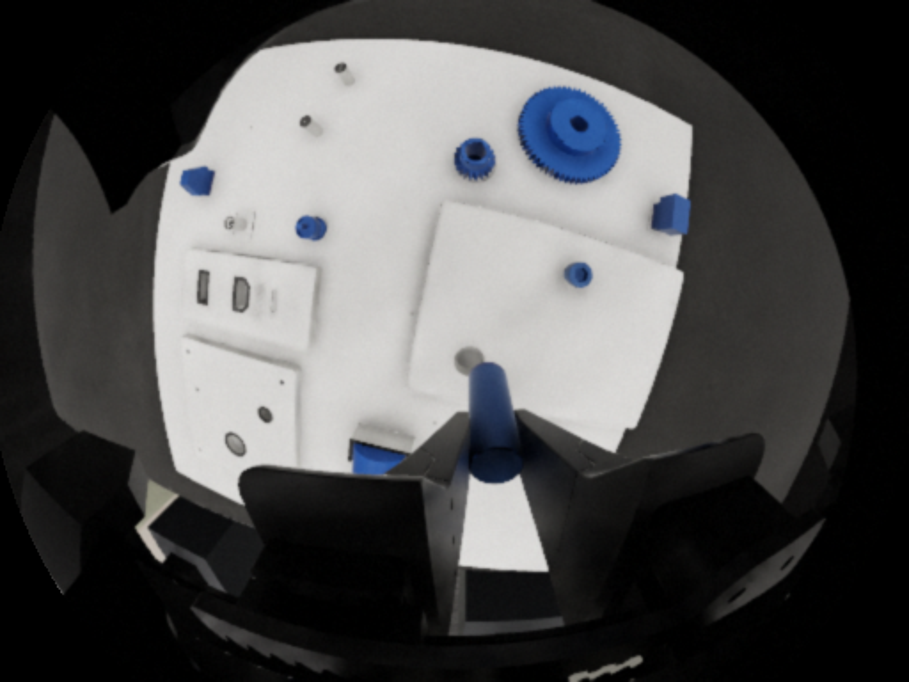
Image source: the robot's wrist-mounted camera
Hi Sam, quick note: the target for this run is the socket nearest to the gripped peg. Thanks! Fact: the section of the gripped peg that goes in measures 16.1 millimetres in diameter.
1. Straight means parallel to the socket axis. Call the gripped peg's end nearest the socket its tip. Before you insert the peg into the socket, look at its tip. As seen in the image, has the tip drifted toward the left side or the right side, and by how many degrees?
The right side, 2 degrees
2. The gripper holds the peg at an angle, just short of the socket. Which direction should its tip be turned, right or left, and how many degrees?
Left, 2 degrees
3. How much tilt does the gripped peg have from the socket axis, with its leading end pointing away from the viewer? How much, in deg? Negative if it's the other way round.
-11
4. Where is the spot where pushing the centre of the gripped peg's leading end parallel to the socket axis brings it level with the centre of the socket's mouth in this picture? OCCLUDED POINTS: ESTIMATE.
(481, 351)
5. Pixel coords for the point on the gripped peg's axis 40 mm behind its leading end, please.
(494, 444)
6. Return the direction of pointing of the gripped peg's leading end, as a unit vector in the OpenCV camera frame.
[0.03, -0.42, 0.91]
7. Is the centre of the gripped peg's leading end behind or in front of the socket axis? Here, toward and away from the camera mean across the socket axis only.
In front
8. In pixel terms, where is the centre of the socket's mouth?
(469, 361)
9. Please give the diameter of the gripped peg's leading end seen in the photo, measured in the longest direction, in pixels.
39 px
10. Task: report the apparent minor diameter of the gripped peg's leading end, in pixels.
33 px
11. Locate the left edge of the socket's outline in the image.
(454, 363)
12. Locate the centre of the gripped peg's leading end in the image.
(487, 378)
